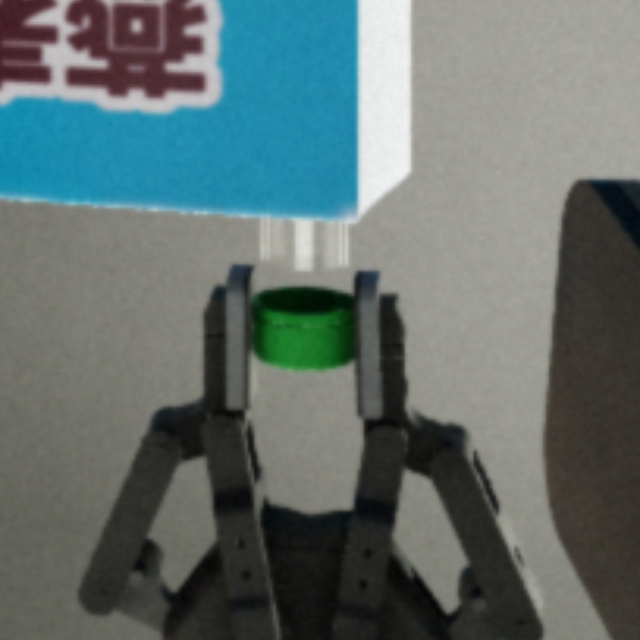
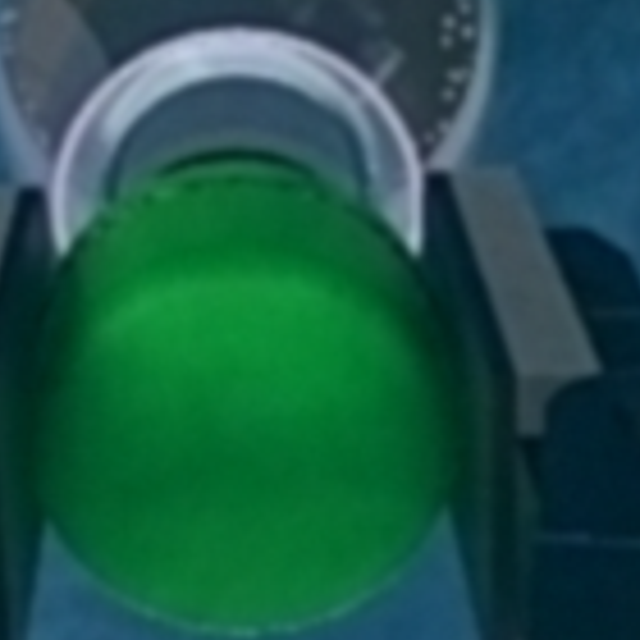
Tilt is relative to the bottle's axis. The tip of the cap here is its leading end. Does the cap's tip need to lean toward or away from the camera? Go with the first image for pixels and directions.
It needs to lean away from the camera.

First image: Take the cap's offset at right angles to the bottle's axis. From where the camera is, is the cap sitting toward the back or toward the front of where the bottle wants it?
back

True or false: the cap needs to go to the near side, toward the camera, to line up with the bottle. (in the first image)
True

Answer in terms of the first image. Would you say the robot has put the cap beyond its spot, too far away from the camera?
Yes
